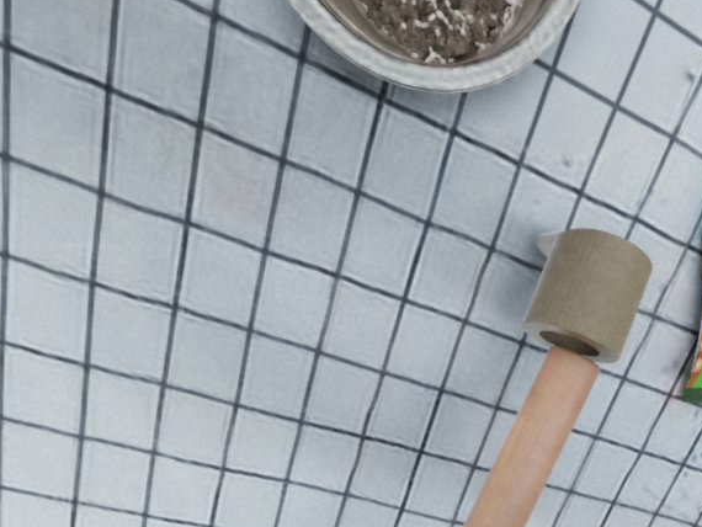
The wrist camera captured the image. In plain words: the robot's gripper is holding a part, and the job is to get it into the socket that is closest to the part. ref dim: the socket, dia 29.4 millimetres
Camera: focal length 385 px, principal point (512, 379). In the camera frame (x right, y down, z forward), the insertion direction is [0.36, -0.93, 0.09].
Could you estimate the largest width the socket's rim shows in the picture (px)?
64 px
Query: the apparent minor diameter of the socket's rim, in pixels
14 px
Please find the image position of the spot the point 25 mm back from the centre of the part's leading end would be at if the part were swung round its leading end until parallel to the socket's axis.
(557, 405)
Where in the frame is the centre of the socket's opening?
(568, 344)
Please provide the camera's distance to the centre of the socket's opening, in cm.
18.2 cm
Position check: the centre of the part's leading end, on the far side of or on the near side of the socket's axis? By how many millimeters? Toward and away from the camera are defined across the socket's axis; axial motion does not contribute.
Unclear from this view: somewhere between 3.0 mm to the far side and 14.0 mm to the far side. A closer look or another angle would help.
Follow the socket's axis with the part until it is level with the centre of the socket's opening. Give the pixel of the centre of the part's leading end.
(578, 349)
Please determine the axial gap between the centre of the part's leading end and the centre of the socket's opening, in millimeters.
3.3 mm
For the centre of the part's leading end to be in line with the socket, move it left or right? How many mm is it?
left, 5.2 mm
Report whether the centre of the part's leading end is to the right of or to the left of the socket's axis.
right
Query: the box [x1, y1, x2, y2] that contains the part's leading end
[551, 344, 601, 368]
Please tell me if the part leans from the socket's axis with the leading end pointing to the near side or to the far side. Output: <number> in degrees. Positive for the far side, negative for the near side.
-4.0
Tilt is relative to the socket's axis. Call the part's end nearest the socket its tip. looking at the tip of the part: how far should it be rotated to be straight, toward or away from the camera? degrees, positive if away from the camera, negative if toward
+4.0°
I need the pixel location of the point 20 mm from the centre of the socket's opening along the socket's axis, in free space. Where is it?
(553, 383)
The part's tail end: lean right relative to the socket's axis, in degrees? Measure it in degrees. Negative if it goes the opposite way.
-5.0
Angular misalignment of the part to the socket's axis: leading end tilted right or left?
right
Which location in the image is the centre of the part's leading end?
(576, 356)
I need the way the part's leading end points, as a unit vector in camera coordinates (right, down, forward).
[0.44, -0.90, 0.01]
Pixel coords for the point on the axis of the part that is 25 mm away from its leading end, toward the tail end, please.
(553, 403)
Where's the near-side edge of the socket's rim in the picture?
(571, 336)
